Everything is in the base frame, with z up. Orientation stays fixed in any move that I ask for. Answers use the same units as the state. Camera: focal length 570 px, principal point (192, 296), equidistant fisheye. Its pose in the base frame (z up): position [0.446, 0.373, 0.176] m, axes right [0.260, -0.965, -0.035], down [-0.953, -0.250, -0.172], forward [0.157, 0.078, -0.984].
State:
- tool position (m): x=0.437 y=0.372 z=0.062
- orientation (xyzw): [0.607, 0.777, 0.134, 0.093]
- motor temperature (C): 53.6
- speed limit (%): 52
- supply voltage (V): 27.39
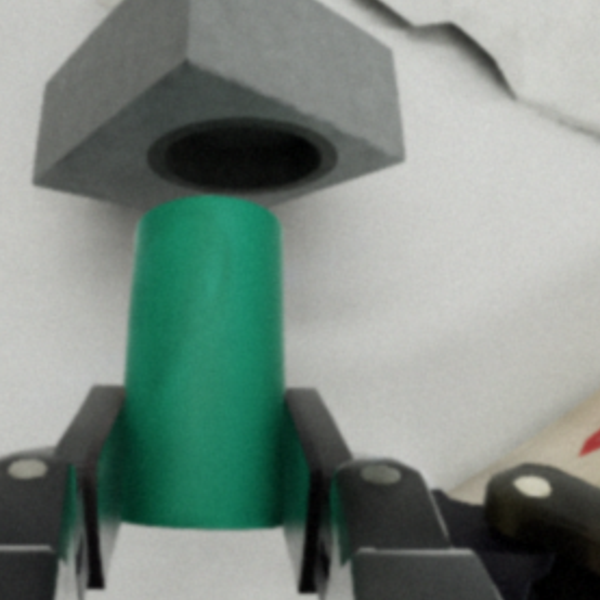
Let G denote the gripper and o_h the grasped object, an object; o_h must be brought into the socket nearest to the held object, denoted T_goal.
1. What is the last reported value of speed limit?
52%

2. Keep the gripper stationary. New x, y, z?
x=0.437 y=0.372 z=0.062
